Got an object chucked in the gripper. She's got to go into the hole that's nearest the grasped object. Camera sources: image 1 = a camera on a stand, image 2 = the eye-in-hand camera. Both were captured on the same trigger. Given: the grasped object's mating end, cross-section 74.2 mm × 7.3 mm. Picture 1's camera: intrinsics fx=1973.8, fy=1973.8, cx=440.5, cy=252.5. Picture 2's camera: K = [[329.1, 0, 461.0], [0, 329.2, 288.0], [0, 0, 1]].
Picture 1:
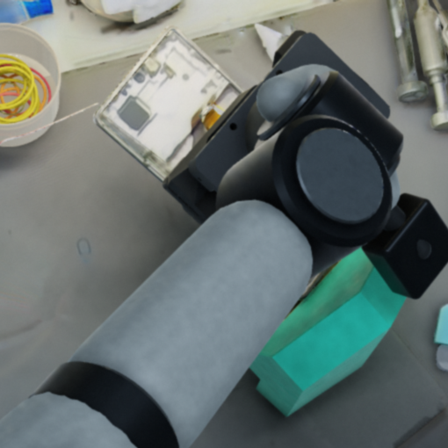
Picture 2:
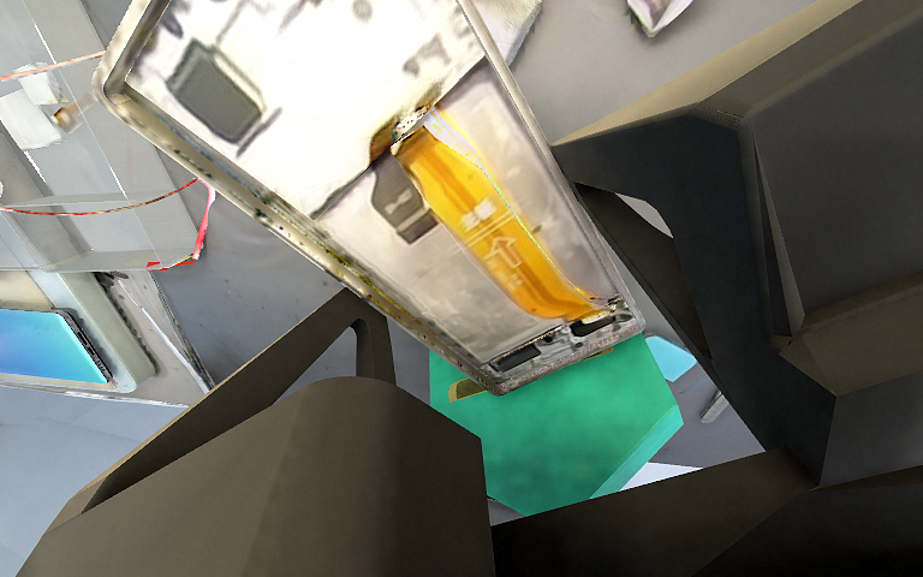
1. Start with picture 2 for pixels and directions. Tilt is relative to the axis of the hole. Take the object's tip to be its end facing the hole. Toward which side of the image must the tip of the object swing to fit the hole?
Left

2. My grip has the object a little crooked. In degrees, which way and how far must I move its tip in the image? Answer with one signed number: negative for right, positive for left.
5°

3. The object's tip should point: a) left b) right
a

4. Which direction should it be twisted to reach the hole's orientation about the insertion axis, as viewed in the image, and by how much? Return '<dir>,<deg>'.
clockwise,5

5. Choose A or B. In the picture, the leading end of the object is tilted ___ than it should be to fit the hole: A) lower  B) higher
A

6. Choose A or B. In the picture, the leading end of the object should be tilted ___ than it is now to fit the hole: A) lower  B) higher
B

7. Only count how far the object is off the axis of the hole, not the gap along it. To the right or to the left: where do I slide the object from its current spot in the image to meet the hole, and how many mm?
To the left, 21.4 mm

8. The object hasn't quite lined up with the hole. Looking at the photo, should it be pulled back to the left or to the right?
It should be pulled back to the left.
